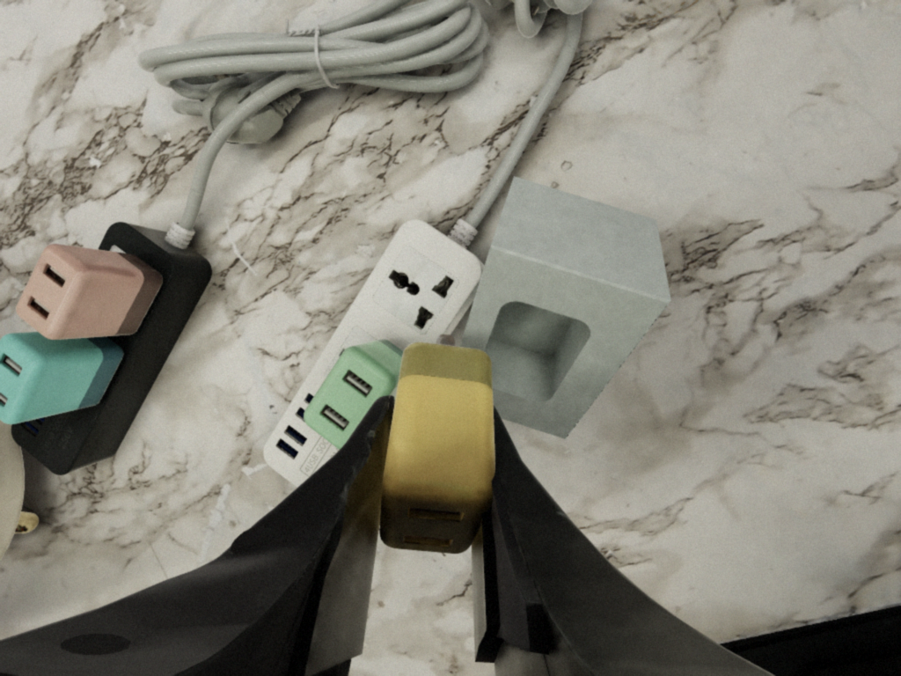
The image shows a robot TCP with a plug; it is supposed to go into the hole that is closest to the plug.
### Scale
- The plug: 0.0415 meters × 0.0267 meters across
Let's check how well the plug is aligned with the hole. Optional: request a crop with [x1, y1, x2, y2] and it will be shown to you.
[250, 120, 740, 610]
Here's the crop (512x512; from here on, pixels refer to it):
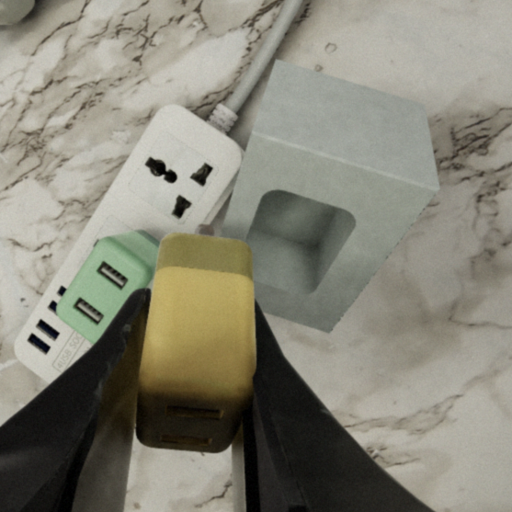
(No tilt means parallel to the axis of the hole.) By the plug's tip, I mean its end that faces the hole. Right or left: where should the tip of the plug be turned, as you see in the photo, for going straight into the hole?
right
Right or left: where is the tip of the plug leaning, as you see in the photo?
left
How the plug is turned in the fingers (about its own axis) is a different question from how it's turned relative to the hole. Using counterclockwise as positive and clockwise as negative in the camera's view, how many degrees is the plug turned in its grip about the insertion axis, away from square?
-6°
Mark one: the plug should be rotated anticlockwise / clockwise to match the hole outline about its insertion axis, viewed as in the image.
clockwise
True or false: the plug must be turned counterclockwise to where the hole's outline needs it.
False
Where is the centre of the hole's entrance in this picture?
(290,247)
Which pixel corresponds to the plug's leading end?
(202,238)
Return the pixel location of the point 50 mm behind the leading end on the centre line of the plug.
(192,379)
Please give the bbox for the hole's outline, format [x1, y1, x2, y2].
[232, 184, 362, 298]
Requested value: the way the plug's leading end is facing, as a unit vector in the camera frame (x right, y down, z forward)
[0.04, -0.72, 0.69]
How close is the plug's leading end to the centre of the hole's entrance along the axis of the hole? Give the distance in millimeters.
4.9 mm
